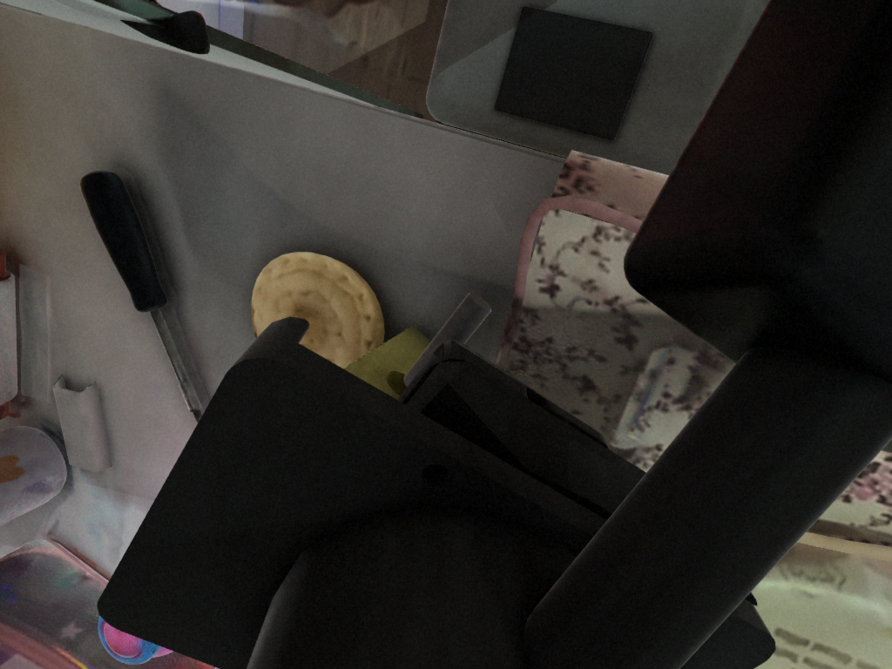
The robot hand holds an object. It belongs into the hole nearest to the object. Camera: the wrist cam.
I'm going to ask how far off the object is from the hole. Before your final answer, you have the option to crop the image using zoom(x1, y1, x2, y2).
zoom(320, 290, 480, 450)
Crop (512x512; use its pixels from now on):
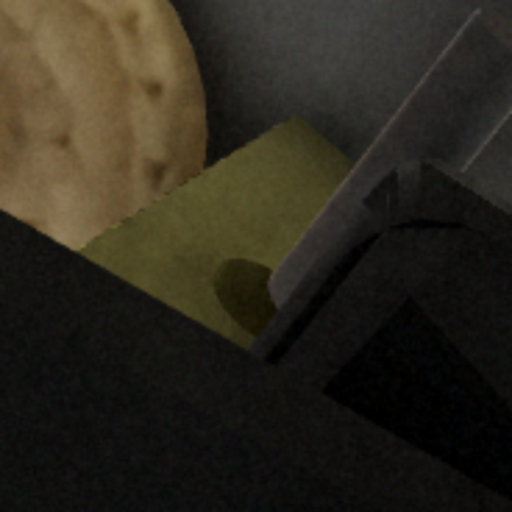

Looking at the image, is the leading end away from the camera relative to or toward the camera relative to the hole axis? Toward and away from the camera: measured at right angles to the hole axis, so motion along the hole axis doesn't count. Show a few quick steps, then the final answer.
Leading end at (296,310), hole at (263,302)
Gap along the axis ≈ 7.3 mm
Pushed straight in, it lands at (265,349)
Its miss has a component of 35.7 px toward the camera
Scale that way ≈ 4.38 px/mm
Offset = 35.7 / 4.38 = 8.2 mm
Answer: toward

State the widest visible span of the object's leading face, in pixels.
84 px

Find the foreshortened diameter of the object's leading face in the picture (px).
43 px

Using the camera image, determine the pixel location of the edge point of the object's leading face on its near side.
(283,327)

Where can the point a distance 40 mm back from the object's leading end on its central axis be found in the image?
(489,66)

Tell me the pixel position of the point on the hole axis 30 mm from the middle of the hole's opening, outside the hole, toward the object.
(395,136)

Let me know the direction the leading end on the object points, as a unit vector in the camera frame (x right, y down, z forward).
[-0.57, 0.72, 0.40]

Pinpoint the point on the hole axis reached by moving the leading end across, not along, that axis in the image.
(294,264)
